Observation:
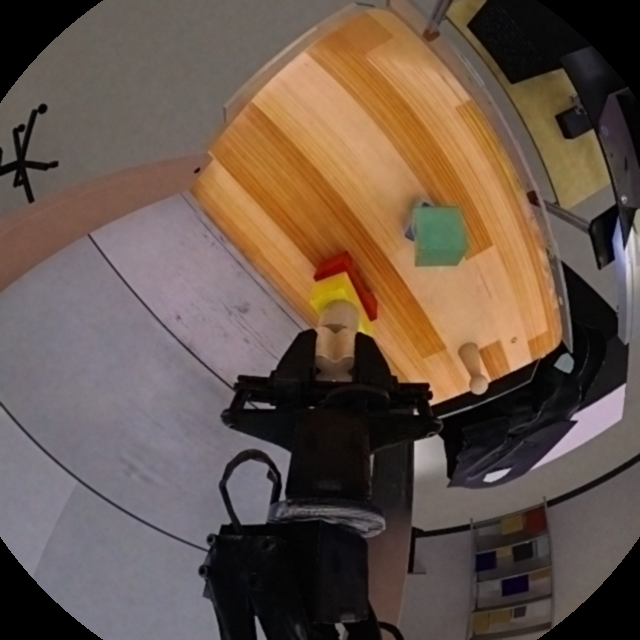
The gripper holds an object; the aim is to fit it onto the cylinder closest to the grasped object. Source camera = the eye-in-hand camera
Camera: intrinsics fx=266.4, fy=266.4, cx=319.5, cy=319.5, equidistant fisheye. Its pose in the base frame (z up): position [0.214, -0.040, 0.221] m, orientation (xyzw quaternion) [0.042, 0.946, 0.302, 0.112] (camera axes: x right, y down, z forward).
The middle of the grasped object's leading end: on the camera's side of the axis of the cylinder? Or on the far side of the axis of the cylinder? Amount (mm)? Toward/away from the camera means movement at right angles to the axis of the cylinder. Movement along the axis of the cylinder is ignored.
camera's side, 1.7 mm
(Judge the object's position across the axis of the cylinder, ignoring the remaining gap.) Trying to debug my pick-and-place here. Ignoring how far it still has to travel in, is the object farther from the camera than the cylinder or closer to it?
Closer
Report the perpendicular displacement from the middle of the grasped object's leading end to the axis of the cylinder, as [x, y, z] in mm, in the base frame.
[0.5, 1.6, 0.0]
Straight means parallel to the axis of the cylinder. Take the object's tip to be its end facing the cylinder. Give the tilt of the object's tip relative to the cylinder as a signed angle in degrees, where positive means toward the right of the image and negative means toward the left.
-7°
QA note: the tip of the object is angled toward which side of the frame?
Left
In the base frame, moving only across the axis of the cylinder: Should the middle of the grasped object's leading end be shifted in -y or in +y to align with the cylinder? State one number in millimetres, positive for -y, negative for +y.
-1.6
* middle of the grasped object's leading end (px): [335, 342]
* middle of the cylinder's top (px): [335, 340]
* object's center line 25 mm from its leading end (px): [334, 371]
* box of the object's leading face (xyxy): [314, 326, 356, 357]
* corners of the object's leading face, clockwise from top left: [314, 326], [356, 327], [353, 357], [315, 356]
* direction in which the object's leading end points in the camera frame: [0.07, -0.60, 0.80]
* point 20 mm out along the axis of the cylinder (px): [330, 361]
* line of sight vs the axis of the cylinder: 41°
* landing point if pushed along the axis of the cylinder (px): [336, 338]
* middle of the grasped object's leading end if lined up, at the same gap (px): [334, 344]
